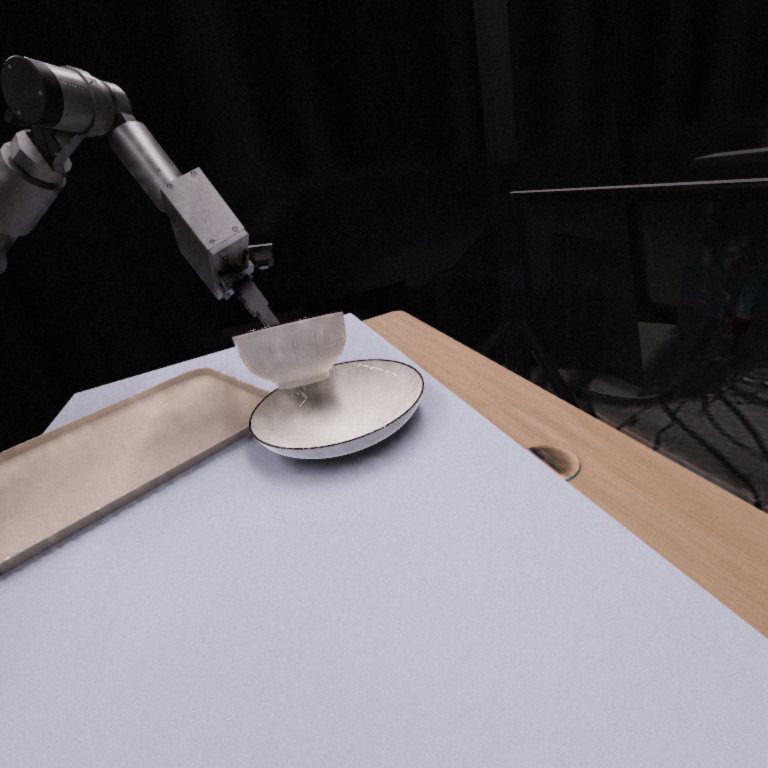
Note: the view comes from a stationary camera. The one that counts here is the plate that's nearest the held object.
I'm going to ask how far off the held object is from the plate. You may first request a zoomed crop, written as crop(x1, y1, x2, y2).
crop(110, 170, 500, 560)
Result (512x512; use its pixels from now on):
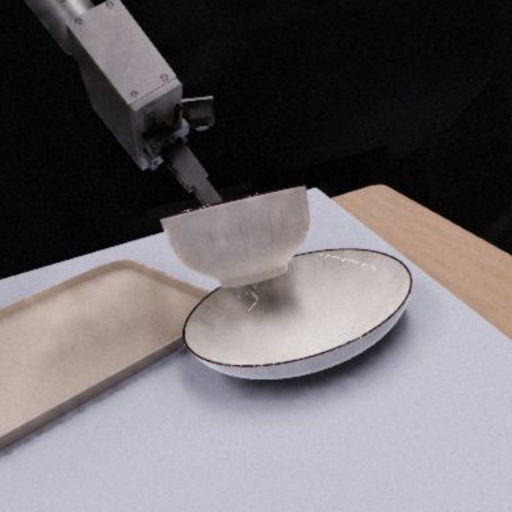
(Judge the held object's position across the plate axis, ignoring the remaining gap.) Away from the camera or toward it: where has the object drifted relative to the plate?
Away from it
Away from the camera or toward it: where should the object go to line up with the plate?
Toward it
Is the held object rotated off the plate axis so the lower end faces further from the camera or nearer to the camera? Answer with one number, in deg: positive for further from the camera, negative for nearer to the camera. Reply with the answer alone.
-16
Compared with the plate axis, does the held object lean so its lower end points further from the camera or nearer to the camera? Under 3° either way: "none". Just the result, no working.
Nearer
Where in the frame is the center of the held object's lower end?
(255, 279)
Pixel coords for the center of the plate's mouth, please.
(297, 297)
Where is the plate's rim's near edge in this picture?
(317, 353)
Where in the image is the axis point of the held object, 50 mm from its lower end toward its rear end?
(239, 219)
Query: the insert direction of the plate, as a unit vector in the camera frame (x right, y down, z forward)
[0.20, 0.88, 0.43]
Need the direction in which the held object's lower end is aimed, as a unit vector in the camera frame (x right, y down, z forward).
[0.23, 0.96, 0.16]
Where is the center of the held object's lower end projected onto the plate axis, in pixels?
(294, 286)
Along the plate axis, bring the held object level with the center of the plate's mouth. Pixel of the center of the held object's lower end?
(258, 289)
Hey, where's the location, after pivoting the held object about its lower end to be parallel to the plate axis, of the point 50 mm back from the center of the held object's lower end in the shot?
(237, 222)
